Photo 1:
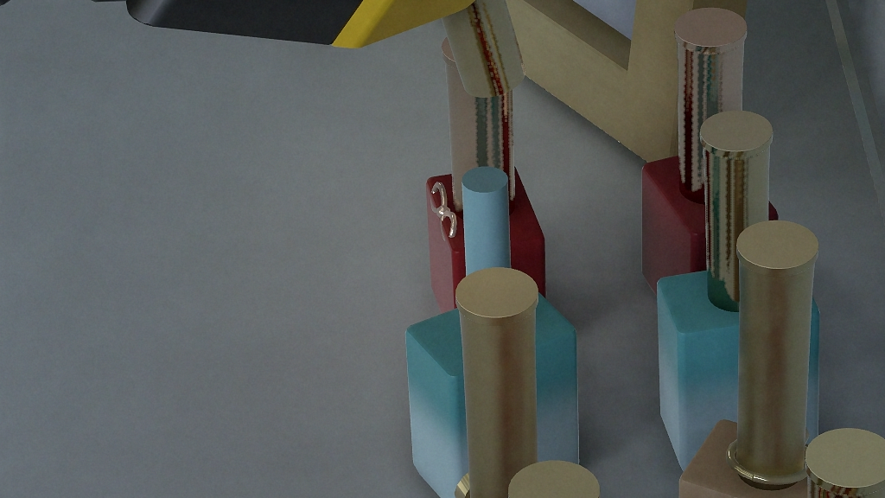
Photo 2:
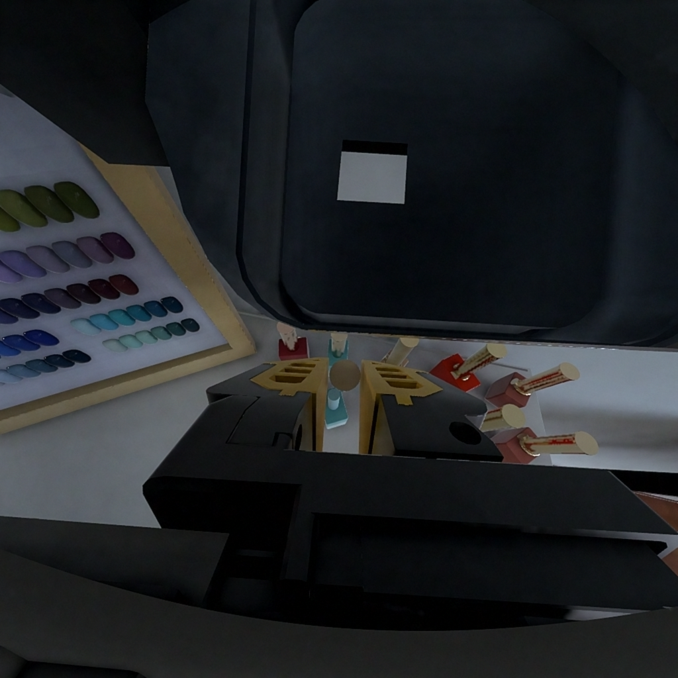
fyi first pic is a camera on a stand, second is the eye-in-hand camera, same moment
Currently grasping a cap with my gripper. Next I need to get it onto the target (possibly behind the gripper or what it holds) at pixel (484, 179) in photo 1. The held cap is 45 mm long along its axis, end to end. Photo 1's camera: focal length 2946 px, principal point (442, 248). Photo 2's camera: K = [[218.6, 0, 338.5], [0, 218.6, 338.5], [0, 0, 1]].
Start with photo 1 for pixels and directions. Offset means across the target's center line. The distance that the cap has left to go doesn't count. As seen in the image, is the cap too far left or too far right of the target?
Too far right
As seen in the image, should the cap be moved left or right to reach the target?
Left
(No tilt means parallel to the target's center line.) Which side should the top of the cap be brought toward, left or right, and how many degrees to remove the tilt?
Right, 13°
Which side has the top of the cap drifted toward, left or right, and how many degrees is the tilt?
Left, 13°
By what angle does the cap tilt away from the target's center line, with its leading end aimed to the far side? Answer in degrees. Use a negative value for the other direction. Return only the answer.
+1
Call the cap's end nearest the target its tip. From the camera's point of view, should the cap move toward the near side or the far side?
Toward the far side.
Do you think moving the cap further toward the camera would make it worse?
Yes
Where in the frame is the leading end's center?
(494, 78)
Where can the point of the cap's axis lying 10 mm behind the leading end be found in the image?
(481, 36)
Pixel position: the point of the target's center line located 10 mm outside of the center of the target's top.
(483, 138)
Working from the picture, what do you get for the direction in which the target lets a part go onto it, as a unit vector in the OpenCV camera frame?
[0.04, 0.81, 0.59]
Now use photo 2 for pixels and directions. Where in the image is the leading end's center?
(342, 382)
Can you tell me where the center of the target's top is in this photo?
(333, 394)
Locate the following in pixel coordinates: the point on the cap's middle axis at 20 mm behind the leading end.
(343, 379)
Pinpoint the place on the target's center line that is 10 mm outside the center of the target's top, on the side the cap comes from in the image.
(334, 391)
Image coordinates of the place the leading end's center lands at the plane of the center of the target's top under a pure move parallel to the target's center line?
(340, 392)
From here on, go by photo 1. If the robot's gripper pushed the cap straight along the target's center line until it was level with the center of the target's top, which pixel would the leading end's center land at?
(498, 192)
